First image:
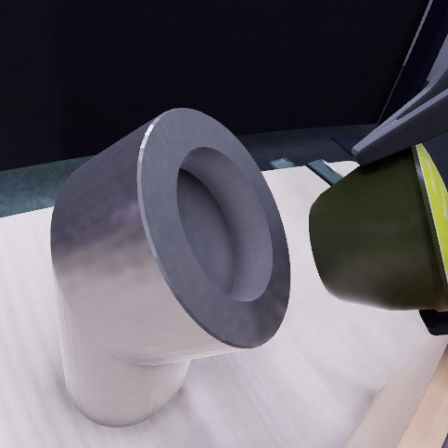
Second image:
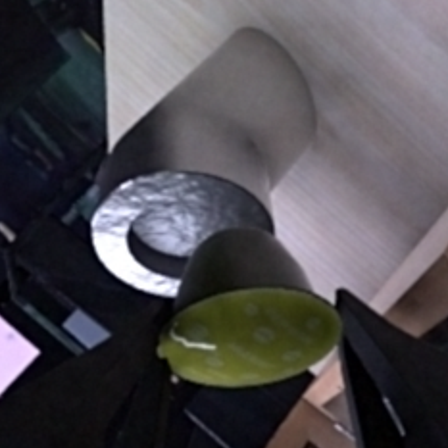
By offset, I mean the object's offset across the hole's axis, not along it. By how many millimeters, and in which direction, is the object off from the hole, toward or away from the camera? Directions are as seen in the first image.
17 mm away from the camera
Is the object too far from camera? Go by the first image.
Yes
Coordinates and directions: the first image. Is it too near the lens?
No
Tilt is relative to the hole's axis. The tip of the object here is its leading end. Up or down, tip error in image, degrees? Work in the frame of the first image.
Up 4°
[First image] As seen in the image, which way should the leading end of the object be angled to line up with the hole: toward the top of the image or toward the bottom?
bottom
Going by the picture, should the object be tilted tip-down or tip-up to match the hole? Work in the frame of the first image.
tip-down
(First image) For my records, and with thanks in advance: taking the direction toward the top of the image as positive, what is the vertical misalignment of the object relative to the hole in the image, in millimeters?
-16 mm
